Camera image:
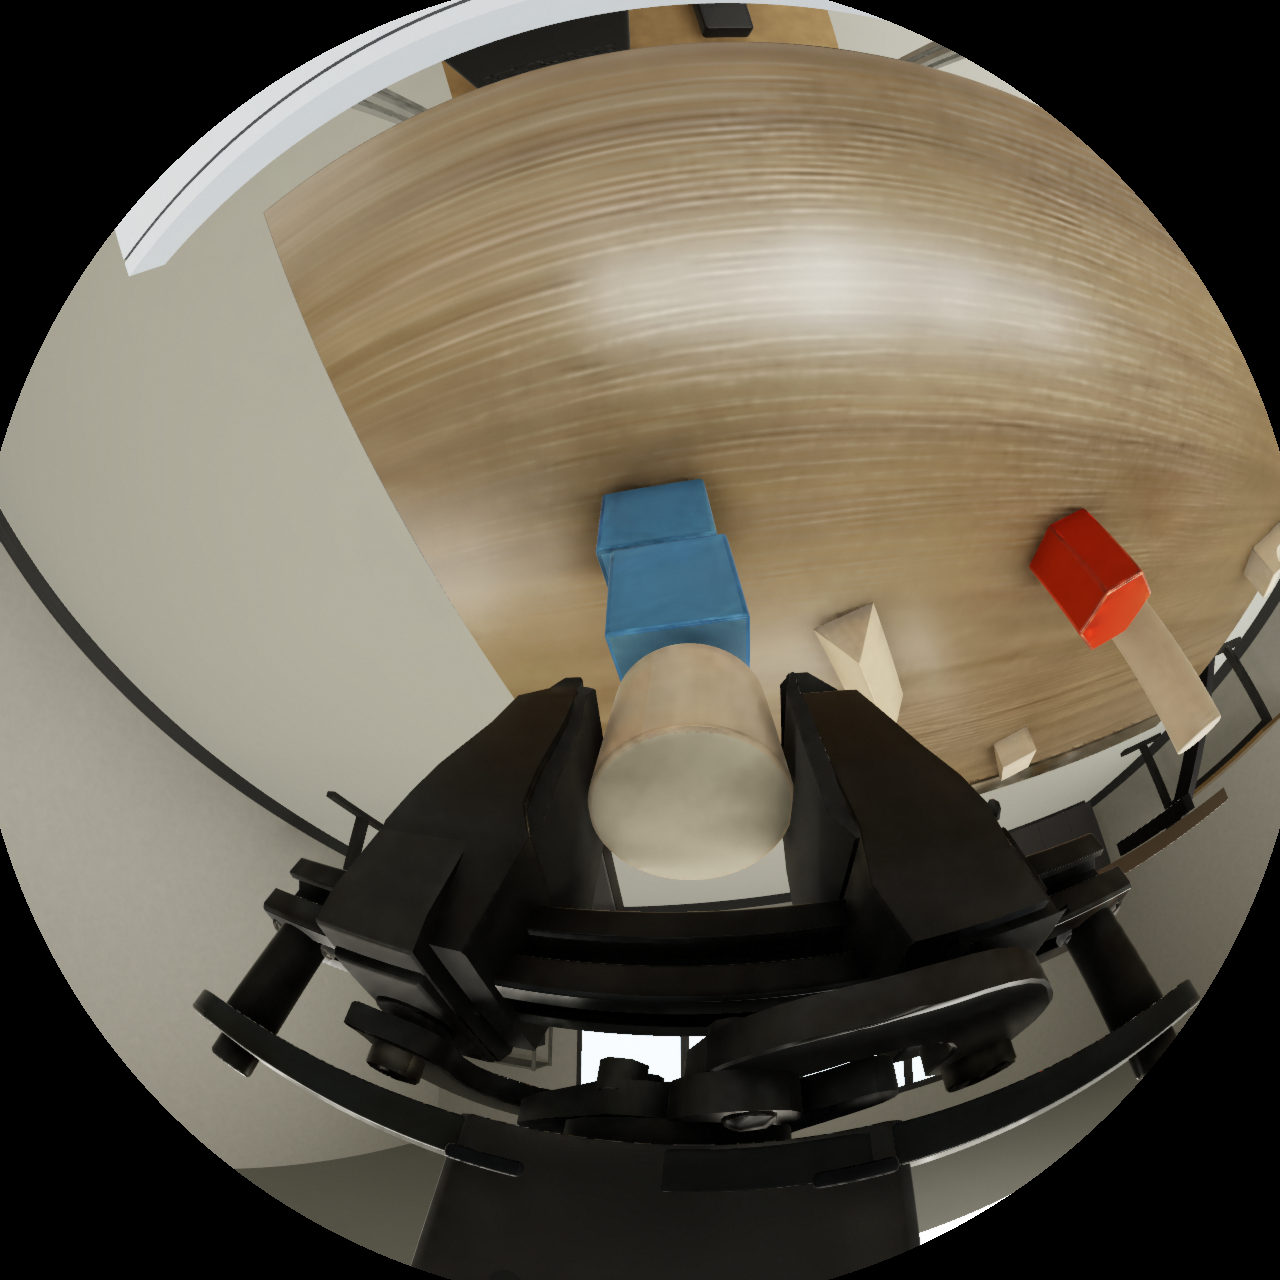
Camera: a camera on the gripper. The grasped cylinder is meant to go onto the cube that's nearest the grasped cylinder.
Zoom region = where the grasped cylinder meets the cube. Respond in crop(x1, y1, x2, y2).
crop(490, 510, 890, 910)
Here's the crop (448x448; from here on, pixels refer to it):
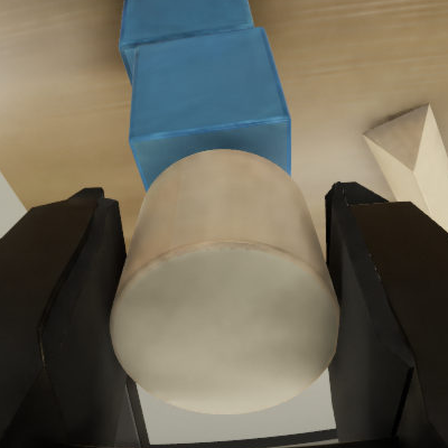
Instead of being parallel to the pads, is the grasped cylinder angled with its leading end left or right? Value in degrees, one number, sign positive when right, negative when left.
0
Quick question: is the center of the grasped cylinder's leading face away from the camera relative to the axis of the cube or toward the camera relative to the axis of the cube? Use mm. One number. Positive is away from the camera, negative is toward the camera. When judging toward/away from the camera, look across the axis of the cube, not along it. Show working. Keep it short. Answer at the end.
Leading end at (224, 227), cube at (217, 179)
Gap along the axis ≈ 12.8 mm
Pushed straight on, it lands at (219, 170)
Its miss has a component of 8.7 px toward the camera
Scale that way ≈ 3.36 px/mm
Offset = 8.7 / 3.36 = 2.6 mm
Answer: -2.6
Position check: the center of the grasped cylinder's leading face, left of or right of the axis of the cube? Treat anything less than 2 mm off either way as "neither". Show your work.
Leading end at (224, 227), cube at (217, 179)
Gap along the axis ≈ 12.8 mm
Pushed straight on, it lands at (219, 170)
Its miss has a component of 3.1 px right
Scale that way ≈ 5.3 px/mm
Offset = 3.1 / 5.3 = 0.6 mm
Answer: neither
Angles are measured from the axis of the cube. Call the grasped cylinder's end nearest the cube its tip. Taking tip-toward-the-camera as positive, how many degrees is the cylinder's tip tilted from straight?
-27 degrees
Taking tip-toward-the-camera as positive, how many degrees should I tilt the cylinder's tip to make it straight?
27 degrees
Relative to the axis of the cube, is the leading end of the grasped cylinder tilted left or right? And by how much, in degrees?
Right, 2°
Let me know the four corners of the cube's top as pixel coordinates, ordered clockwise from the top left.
(125, 139), (292, 117), (292, 212), (157, 228)
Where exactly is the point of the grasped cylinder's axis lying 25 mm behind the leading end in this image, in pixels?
(224, 321)
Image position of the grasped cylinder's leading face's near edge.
(219, 147)
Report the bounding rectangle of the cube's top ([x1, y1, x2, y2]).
[125, 117, 292, 228]
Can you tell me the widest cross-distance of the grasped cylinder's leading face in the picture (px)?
170 px
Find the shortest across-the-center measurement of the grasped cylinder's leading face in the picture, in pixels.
147 px
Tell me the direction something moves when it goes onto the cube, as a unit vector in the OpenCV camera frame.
[0.00, -0.73, 0.68]
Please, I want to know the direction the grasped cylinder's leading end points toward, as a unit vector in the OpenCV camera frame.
[0.10, -0.35, 0.93]
